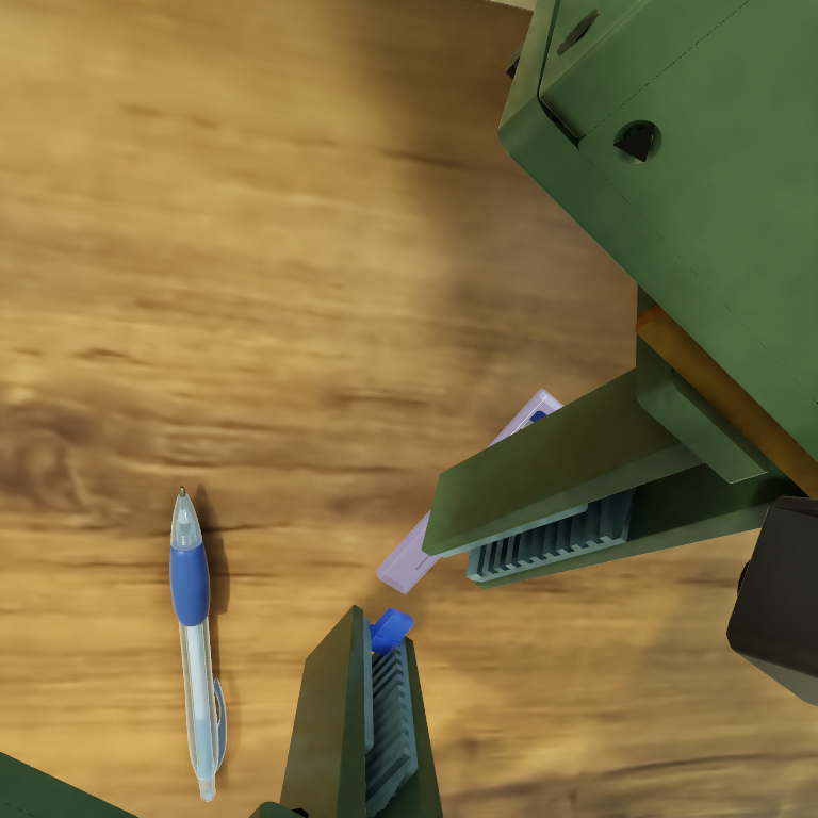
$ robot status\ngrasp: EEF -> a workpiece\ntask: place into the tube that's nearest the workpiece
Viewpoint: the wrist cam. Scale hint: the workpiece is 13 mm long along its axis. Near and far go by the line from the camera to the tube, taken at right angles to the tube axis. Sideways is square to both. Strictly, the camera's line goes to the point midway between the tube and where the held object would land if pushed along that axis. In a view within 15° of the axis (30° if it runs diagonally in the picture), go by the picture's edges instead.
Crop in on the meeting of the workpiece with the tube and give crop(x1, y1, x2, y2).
crop(330, 540, 460, 670)
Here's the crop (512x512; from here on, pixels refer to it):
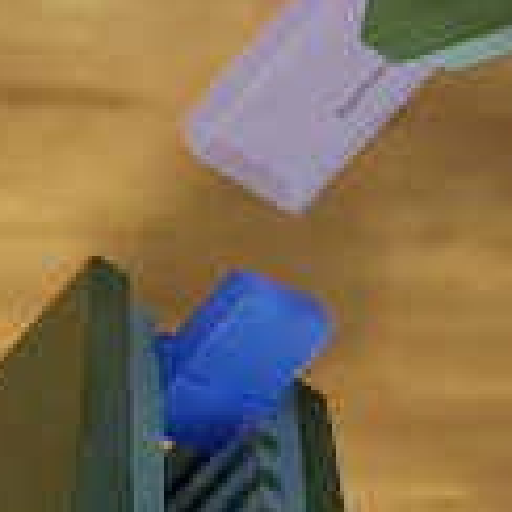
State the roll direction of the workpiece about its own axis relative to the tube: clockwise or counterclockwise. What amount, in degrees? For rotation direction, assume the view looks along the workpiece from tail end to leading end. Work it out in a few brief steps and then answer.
Across its leading end, its midline runs from (275,279) to (294,312)
Matched to the tube, that would run from (279,281) to (290,310)
So it's rolled about 13° clockwise
Final answer: clockwise, 13°
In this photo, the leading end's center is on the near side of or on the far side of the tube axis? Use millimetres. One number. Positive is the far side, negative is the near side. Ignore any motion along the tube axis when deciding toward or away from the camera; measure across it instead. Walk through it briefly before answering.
Leading end at (284,295), tube at (239,165)
Gap along the axis ≈ 3.3 mm
Pushed straight in, it lands at (313,264)
Its miss has a component of 17.1 px to the near side
Scale that way ≈ 5.77 px/mm
Offset = 17.1 / 5.77 = 3.0 mm
Final answer: -3.0
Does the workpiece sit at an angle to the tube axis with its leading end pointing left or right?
left
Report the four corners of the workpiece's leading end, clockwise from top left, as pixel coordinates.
(231,261), (318,296), (337,330), (249,294)
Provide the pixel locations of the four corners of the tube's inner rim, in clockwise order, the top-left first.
(186,120), (283,177), (292,209), (193,153)
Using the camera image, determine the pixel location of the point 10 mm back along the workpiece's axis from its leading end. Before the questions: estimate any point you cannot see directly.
(198,397)
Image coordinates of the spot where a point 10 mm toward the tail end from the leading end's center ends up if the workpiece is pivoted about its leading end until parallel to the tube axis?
(197,388)
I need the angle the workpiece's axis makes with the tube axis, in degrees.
6°
